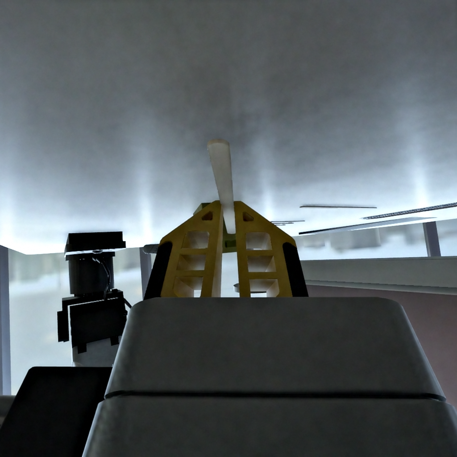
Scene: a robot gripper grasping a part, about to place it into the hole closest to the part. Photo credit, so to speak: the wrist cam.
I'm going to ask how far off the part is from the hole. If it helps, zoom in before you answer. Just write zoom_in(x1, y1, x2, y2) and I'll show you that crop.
zoom_in(190, 180, 290, 280)
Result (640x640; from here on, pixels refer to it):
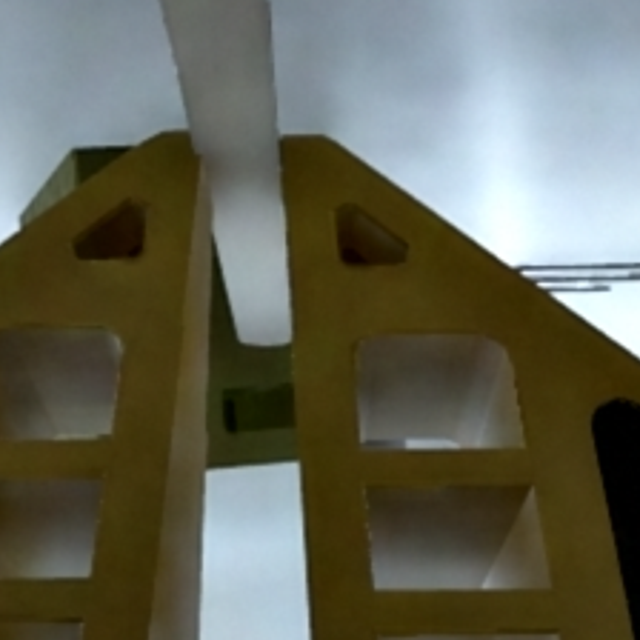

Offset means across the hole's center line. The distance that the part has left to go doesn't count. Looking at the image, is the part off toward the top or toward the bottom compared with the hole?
It's off toward the top of the image.

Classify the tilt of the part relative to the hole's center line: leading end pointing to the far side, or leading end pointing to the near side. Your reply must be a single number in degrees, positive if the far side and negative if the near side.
15

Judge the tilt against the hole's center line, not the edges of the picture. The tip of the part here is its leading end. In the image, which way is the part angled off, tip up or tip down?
Tip down

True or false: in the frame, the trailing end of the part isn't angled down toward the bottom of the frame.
True
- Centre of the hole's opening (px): [264, 407]
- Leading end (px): [265, 340]
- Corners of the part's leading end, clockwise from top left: [243, 334], [288, 334], [288, 345], [243, 345]
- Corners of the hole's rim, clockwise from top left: [220, 389], [303, 382], [307, 426], [224, 433]
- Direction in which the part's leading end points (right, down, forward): [0.04, 0.20, 0.98]
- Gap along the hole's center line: 2.9 mm
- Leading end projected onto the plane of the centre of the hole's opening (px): [259, 342]
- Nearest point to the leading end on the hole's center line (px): [270, 406]
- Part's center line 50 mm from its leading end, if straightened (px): [403, 294]
